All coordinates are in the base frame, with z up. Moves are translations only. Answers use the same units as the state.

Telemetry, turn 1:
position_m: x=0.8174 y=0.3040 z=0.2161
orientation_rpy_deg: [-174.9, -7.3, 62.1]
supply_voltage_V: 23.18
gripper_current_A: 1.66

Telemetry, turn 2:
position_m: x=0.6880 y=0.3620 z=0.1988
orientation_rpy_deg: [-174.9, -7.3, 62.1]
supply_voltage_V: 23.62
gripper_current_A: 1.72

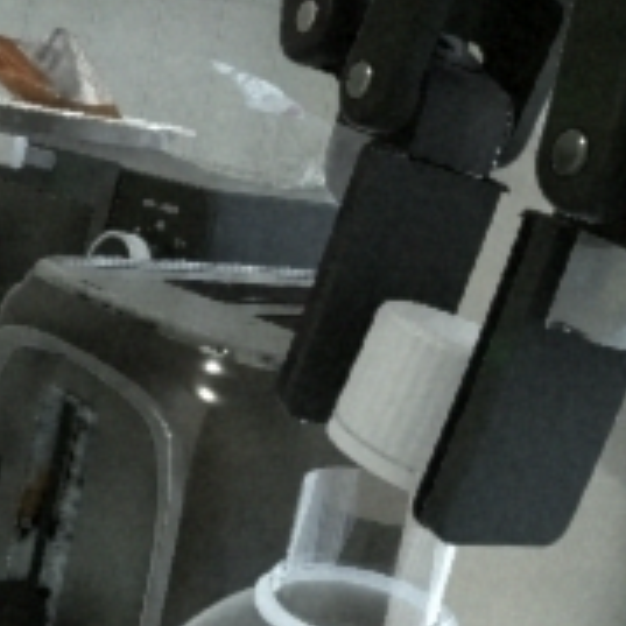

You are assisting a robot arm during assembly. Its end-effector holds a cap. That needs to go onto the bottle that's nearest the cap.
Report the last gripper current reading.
1.72 A
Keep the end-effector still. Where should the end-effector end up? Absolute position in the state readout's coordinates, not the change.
x=0.6880 y=0.3620 z=0.1988
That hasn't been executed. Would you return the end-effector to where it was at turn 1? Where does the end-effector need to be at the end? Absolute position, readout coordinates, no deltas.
x=0.8174 y=0.3040 z=0.2161
